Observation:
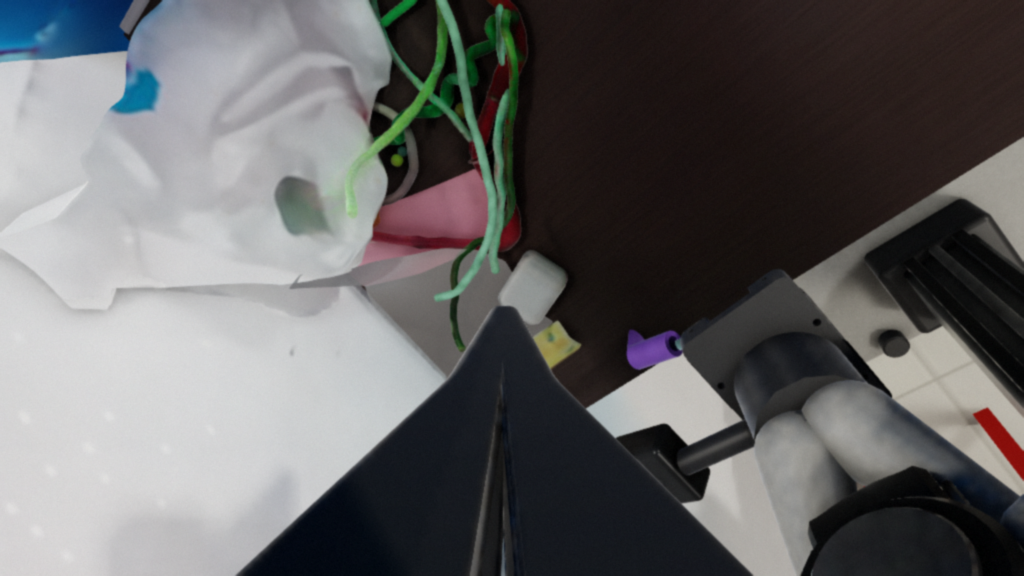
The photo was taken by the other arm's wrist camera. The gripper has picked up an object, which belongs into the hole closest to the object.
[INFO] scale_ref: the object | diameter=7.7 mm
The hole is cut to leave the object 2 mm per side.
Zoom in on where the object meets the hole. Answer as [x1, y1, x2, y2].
[620, 300, 720, 400]
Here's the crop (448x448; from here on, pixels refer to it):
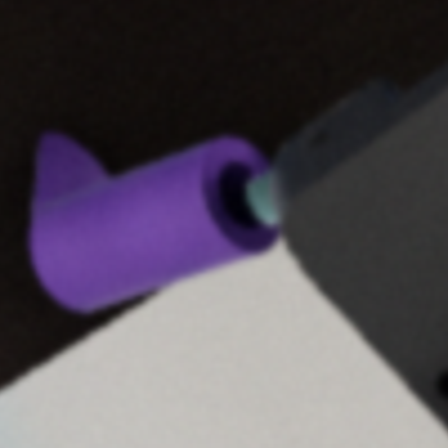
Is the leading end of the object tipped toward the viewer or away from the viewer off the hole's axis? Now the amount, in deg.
Unclear from this view: somewhere between 18.0 degrees toward and 11.0 degrees away. A closer look or another angle would help.
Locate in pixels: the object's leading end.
[261, 203]
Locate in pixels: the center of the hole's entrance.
[243, 194]
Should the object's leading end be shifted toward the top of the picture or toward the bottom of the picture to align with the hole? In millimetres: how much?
Up, 2.2 mm
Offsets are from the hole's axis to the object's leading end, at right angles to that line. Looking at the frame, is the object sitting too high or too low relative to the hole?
Too low
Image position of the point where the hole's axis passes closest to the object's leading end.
[265, 186]
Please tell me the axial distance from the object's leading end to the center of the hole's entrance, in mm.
4.8 mm
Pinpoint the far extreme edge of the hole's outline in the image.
[264, 187]
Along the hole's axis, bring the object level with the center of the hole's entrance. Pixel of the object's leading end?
[239, 210]
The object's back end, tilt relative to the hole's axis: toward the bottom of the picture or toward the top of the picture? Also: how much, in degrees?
Can't tell exactly from this view: probably between 31.0 degrees up and 3.0 degrees up. A closer look or another angle would help.
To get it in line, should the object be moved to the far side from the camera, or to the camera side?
To the far side from the camera, 2.5 mm.
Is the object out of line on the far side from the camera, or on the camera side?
On the camera side, 2.5 mm.
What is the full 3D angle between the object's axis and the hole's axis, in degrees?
13.3 degrees
